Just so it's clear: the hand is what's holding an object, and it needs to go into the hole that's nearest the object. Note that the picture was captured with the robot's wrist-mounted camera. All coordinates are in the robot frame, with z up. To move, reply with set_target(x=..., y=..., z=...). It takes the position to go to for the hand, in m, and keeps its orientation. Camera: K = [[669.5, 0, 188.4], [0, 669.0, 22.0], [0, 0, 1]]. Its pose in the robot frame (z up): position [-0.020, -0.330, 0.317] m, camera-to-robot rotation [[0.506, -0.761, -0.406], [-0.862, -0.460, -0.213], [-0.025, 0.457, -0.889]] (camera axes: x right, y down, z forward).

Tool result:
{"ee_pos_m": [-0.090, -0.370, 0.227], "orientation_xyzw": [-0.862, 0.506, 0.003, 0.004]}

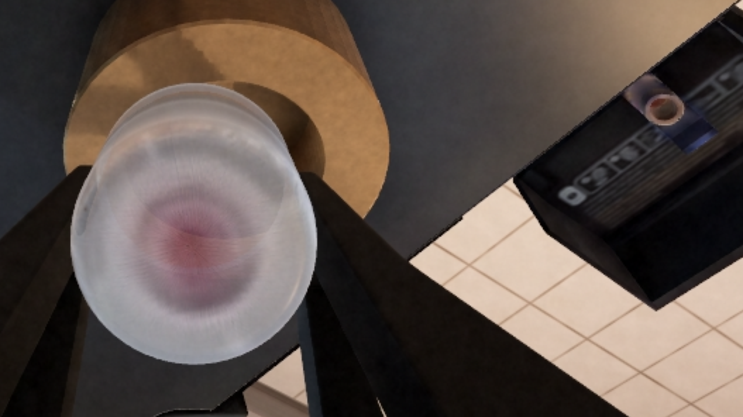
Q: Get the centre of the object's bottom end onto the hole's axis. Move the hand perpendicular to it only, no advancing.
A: set_target(x=-0.091, y=-0.377, z=0.227)

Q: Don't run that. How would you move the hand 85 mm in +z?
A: set_target(x=-0.090, y=-0.370, z=0.312)
